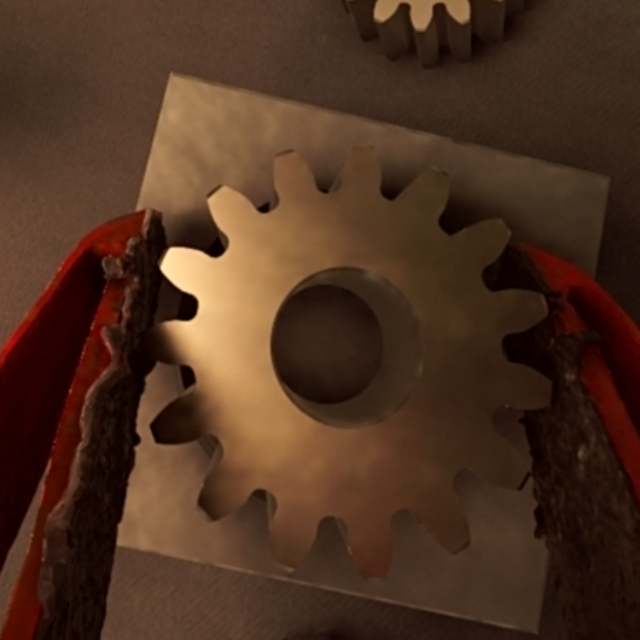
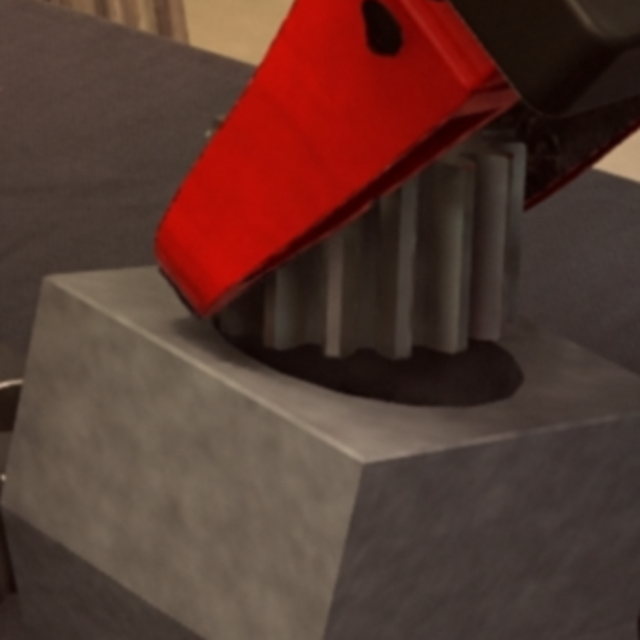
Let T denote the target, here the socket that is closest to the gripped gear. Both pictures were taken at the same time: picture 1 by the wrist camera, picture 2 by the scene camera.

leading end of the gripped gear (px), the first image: (325, 343)
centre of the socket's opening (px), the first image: (330, 348)
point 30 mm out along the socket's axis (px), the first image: (381, 405)
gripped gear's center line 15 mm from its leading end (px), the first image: (337, 344)
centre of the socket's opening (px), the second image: (367, 343)
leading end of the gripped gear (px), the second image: (360, 312)
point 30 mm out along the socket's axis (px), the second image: (416, 134)
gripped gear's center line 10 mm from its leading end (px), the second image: (363, 241)
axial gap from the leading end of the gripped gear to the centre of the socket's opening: 4.2 mm
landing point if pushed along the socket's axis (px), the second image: (354, 341)
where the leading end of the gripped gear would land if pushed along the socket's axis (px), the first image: (320, 337)

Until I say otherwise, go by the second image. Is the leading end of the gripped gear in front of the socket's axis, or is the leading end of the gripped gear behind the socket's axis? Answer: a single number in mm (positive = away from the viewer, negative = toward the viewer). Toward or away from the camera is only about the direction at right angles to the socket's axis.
-0.5

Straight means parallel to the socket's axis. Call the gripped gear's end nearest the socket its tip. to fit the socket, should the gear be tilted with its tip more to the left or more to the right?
left

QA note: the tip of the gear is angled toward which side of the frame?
Right

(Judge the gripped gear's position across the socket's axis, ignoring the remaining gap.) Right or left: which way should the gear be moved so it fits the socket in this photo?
right

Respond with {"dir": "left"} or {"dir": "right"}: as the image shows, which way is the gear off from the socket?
{"dir": "left"}

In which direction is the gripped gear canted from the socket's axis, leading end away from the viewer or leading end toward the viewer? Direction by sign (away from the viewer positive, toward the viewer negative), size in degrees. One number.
-1
